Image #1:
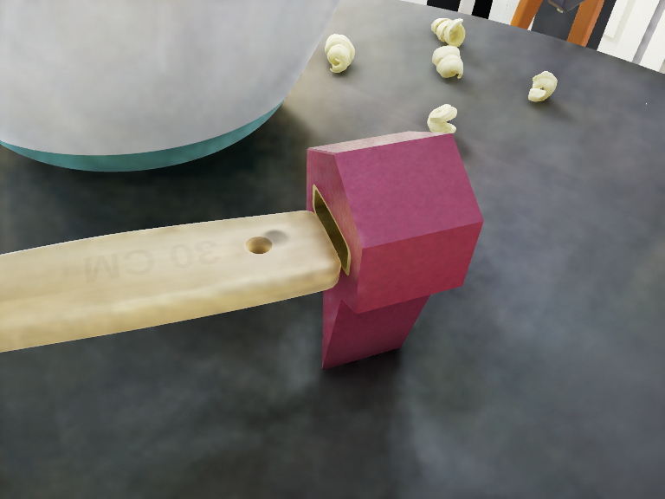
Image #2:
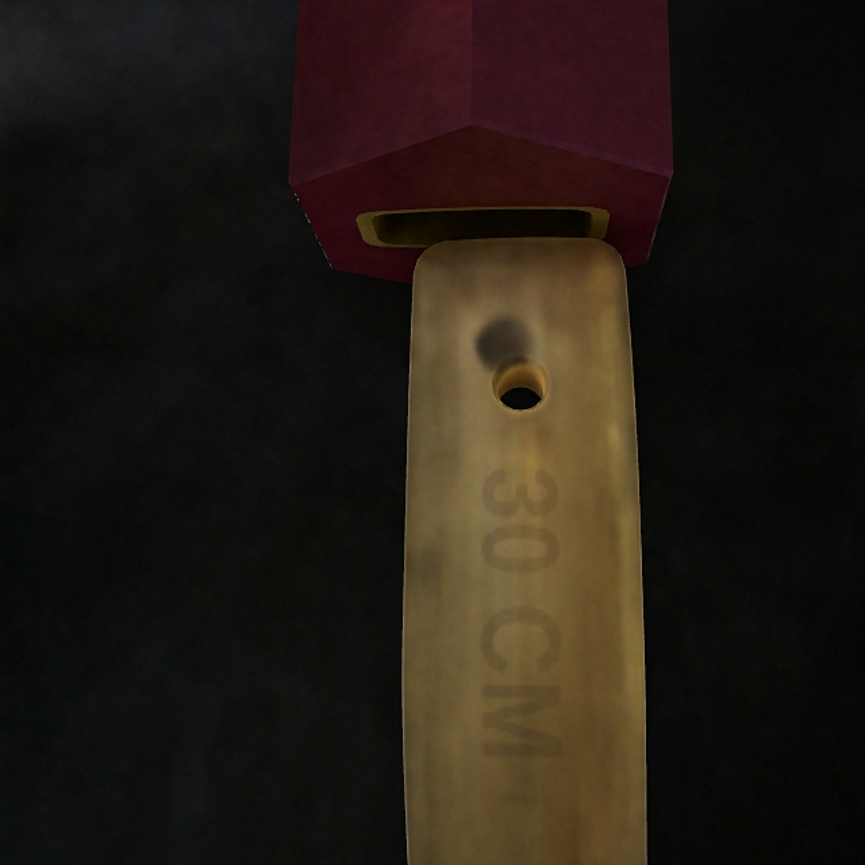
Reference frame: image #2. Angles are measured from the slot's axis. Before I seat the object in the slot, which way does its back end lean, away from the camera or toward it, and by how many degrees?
Toward the camera, by 5.3 degrees.
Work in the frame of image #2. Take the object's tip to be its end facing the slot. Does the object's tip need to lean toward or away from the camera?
It needs to lean toward the camera.
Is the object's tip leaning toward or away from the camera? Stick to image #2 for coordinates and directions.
It's leaning away from the camera.
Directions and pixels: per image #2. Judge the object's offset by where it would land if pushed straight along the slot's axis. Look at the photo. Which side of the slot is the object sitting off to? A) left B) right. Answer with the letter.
B
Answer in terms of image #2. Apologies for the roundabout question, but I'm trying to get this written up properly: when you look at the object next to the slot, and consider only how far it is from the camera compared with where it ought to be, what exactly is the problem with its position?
It's too far from the camera
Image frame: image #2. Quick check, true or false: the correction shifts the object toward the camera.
True
